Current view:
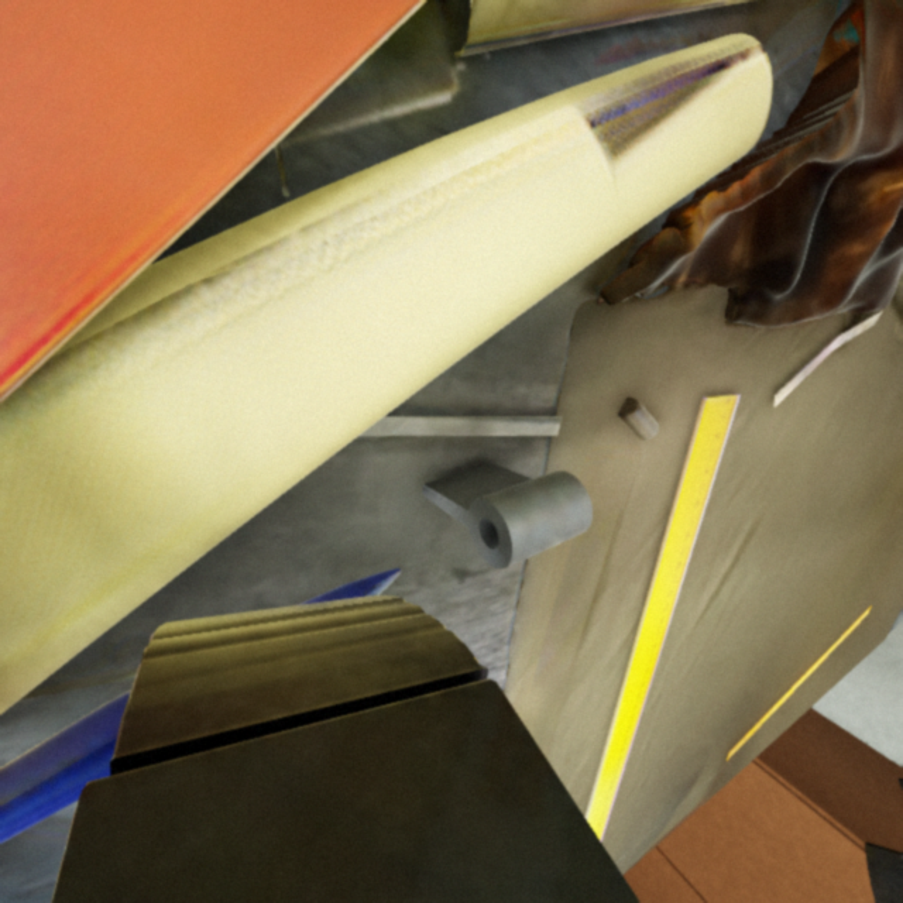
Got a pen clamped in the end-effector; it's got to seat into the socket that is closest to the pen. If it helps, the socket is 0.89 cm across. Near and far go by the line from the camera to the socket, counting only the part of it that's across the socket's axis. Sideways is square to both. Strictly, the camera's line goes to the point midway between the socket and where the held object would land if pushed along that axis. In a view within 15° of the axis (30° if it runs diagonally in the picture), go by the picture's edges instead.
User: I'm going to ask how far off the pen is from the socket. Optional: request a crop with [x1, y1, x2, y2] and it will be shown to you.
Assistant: [280, 480, 560, 760]
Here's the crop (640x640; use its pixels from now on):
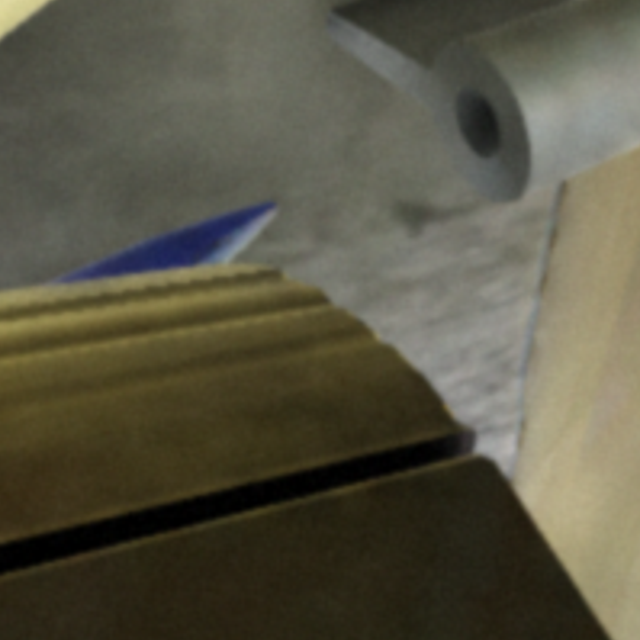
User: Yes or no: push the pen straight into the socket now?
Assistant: No. Swing the pen's rear end 6° toward the top of the picture and 27° away from the viewer, pivoting on its leading end. Then push it straight in.
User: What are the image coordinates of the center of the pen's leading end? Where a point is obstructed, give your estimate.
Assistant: (273, 207)
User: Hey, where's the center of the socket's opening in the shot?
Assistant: (477, 122)
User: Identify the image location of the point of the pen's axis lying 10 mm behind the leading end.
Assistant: (210, 243)
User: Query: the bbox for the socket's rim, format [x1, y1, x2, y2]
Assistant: [455, 87, 500, 158]
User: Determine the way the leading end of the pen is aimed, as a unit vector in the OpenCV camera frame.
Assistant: [0.52, -0.14, 0.84]
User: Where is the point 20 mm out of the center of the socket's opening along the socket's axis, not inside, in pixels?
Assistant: (332, 180)
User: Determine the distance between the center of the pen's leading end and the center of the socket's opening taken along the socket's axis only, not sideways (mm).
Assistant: 27.3 mm
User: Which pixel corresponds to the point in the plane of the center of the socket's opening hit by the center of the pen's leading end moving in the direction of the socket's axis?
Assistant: (477, 125)
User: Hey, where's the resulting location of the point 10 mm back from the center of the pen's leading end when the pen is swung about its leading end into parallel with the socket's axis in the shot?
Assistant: (185, 242)
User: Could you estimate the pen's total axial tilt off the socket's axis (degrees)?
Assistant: 28°
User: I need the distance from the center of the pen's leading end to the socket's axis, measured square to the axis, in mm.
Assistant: 0.4 mm
